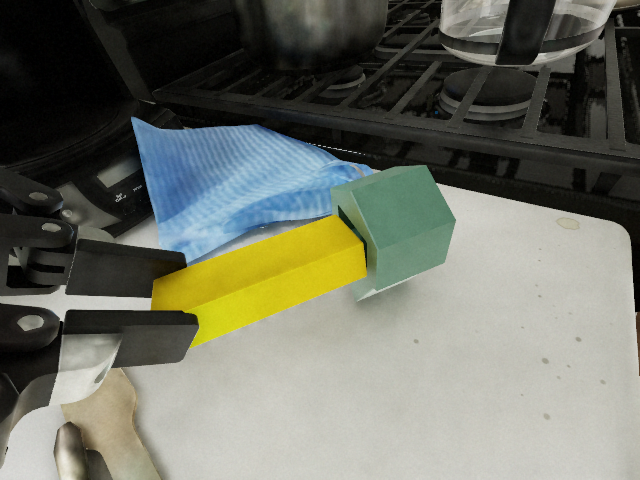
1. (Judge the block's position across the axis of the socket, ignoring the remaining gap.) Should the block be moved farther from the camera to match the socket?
Yes
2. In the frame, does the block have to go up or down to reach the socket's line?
It has to go up in the frame.
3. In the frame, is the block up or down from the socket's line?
It's down from the line in the frame.
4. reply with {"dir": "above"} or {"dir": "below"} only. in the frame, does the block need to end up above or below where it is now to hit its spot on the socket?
{"dir": "above"}
